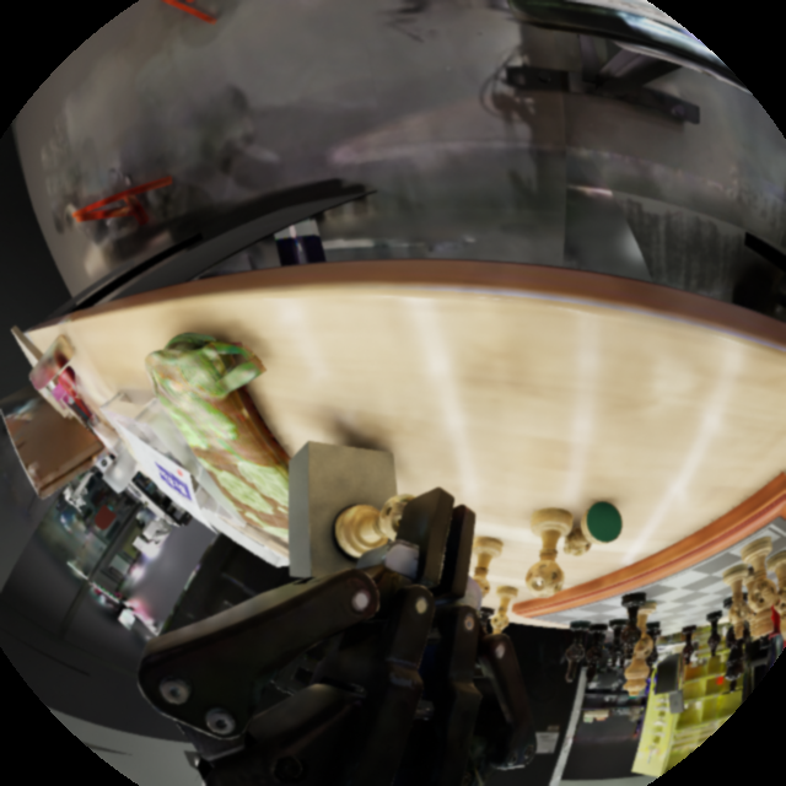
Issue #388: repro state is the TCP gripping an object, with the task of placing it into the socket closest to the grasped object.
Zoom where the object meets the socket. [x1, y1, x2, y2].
[310, 490, 440, 620]
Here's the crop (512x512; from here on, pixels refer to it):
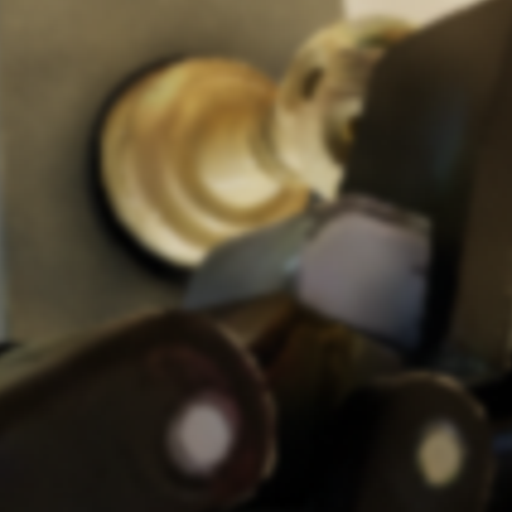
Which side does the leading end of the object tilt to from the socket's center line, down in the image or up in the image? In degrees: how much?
Down, 1°
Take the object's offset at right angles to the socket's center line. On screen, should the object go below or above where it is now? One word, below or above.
below
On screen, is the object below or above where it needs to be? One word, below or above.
above
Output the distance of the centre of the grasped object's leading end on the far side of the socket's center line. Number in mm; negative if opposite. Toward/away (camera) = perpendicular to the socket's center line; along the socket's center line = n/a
-1.7
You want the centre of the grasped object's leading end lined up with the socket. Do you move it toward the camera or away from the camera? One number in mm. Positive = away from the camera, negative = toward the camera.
1.7
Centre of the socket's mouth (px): (202, 176)
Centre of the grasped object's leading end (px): (196, 165)
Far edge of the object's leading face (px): (282, 144)
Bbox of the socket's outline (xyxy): [93, 65, 302, 290]
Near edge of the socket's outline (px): (97, 200)
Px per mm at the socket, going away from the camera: 6.3
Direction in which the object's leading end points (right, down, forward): [-0.56, 0.47, 0.68]
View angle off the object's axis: 29°
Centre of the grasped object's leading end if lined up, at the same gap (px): (210, 174)
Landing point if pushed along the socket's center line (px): (188, 167)
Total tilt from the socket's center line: 2°
